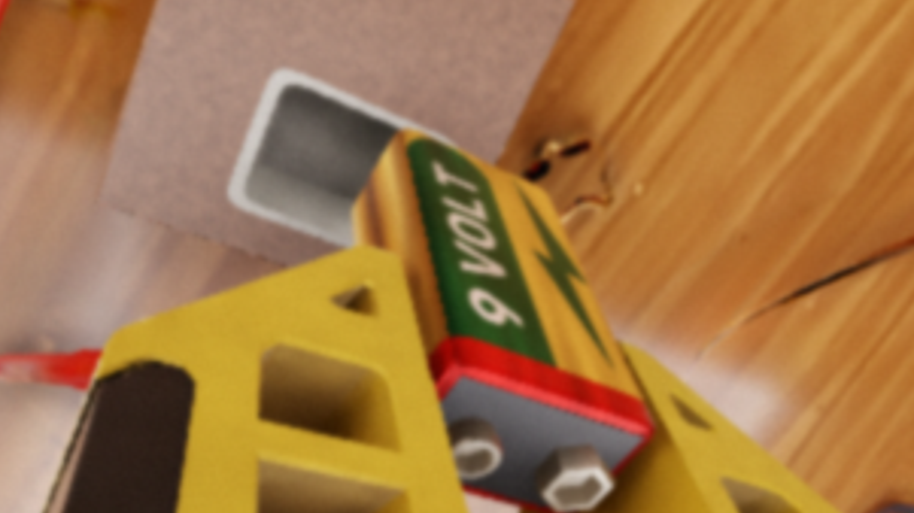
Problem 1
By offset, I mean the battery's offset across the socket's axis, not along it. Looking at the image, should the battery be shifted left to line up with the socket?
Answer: Yes
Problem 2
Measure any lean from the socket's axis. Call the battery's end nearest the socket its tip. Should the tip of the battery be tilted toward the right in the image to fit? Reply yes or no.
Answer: no
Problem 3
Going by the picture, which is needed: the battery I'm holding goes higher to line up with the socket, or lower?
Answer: lower
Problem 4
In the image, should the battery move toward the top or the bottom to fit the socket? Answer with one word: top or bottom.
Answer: bottom
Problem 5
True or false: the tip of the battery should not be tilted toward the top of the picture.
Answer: True
